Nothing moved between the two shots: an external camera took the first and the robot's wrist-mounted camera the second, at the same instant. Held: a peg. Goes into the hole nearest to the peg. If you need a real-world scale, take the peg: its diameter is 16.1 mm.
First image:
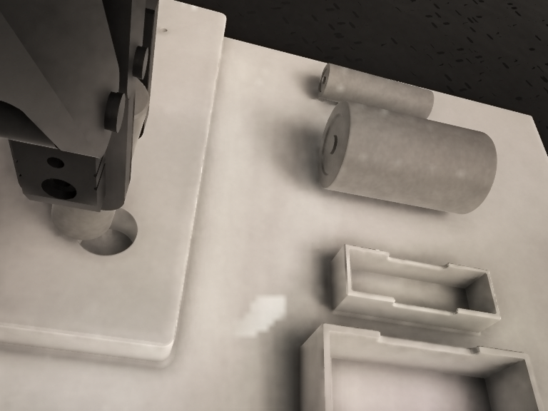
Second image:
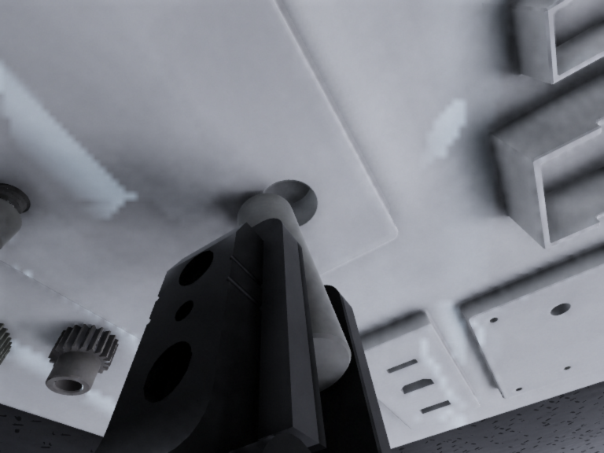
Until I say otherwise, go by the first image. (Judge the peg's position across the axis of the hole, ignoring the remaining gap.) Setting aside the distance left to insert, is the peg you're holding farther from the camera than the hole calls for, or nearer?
Farther

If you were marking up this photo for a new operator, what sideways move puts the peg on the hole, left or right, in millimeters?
Right, 6.4 mm

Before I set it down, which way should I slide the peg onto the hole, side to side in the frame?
Right

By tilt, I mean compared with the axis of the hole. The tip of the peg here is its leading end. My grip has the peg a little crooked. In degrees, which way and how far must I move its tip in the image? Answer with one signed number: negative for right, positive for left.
-9°

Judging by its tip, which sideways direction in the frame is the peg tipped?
Left
